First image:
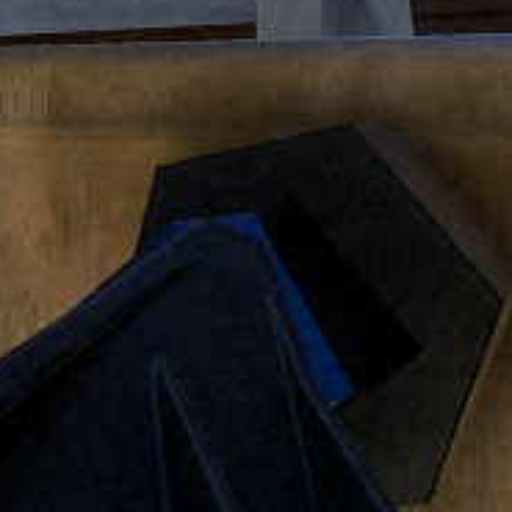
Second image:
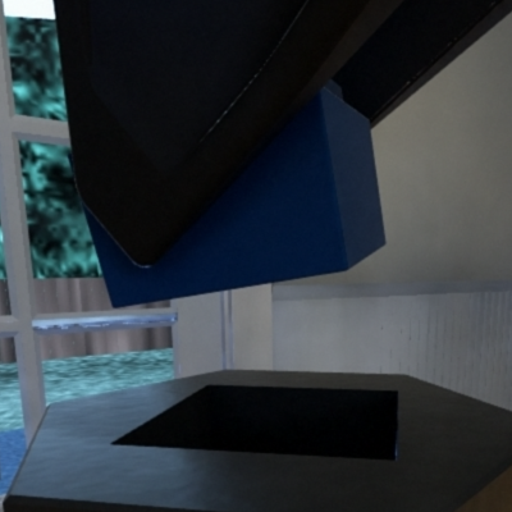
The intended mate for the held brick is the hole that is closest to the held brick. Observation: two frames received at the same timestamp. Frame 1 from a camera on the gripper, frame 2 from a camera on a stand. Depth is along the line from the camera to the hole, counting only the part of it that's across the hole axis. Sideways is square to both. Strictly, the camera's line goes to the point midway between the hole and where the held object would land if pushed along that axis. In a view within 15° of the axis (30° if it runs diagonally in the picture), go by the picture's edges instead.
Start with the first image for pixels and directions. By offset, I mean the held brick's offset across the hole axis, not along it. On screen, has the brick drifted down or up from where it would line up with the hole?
Up
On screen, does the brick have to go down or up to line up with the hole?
Down
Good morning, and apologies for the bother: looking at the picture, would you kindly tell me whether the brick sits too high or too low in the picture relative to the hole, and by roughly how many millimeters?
Too high, by 2.3 mm
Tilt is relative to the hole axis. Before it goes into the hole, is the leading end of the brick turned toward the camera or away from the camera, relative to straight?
toward
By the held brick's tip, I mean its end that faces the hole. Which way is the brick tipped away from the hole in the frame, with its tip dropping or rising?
dropping
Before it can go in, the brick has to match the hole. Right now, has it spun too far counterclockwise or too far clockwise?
clockwise
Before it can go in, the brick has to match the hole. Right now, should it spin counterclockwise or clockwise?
counterclockwise
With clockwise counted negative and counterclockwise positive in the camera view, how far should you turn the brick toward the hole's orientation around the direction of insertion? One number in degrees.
+6.8°
